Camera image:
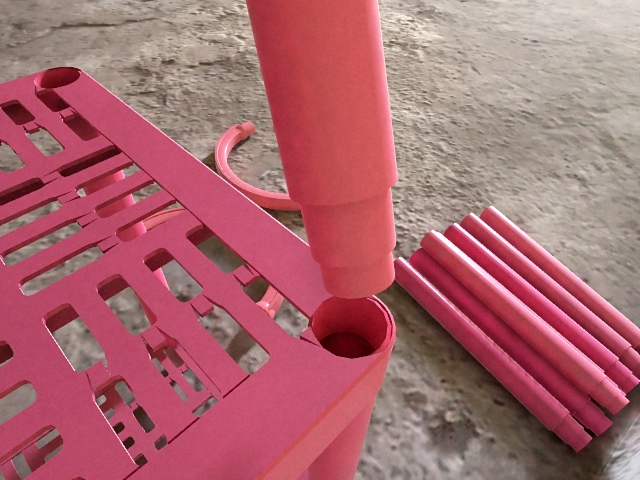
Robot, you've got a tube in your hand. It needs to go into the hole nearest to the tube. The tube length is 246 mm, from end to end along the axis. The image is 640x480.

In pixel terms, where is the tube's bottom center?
[358, 278]

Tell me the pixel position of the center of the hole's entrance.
[349, 324]

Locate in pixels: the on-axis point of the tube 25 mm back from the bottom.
[342, 183]

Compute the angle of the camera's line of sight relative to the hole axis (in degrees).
32.2

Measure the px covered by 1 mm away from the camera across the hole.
3.0

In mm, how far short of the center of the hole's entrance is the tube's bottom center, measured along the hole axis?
21.2 mm

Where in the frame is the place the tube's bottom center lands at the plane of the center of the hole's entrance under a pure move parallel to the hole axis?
[352, 324]

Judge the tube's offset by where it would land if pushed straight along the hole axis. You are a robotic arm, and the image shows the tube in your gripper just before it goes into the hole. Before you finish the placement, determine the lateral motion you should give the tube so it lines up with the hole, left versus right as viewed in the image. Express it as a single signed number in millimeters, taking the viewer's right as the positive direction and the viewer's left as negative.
-0.7 mm

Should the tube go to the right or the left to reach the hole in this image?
The left

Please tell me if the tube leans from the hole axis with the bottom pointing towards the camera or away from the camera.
Towards

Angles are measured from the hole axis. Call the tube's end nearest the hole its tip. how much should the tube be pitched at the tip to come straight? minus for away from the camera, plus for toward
-21.1°

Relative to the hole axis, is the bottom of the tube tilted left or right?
Right

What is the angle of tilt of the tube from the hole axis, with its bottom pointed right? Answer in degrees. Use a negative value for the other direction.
14.8
